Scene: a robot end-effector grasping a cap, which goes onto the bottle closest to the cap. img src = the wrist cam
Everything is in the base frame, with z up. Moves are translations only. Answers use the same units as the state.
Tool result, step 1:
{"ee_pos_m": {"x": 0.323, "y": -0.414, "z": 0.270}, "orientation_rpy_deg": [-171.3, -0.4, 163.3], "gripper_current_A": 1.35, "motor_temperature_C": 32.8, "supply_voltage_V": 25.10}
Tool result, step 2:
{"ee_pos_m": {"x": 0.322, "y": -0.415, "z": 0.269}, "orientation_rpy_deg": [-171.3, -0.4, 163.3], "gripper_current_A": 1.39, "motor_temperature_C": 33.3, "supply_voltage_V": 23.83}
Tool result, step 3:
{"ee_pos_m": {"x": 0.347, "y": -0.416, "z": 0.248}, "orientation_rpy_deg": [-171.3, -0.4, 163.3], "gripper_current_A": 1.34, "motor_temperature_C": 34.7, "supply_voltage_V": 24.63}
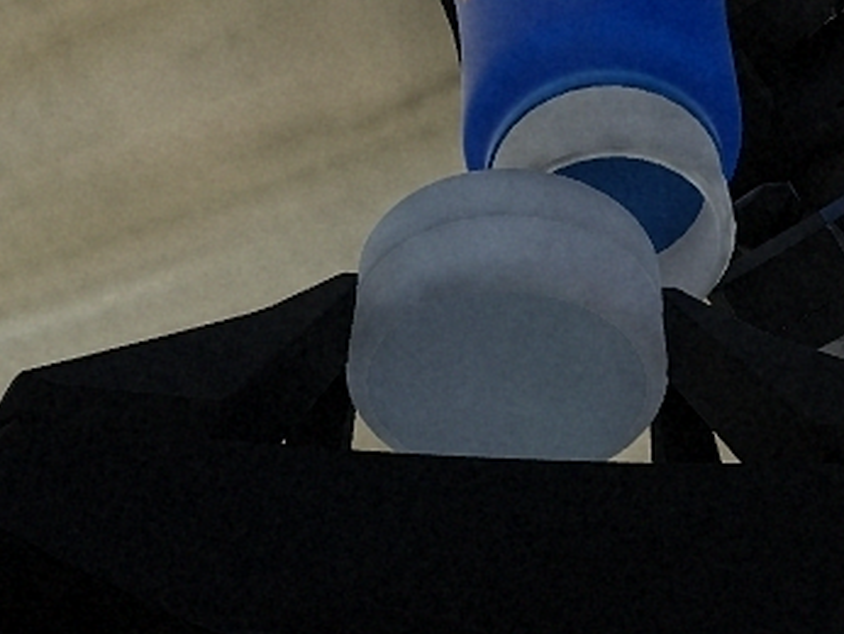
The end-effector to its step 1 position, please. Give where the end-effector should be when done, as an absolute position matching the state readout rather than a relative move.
{"x": 0.323, "y": -0.414, "z": 0.270}
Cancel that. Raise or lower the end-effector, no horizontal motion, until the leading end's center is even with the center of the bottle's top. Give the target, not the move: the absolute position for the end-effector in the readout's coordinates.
{"x": 0.347, "y": -0.416, "z": 0.242}
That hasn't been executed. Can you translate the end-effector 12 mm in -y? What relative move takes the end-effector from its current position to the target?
{"x": 0.000, "y": -0.012, "z": 0.000}
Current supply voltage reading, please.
24.63 V
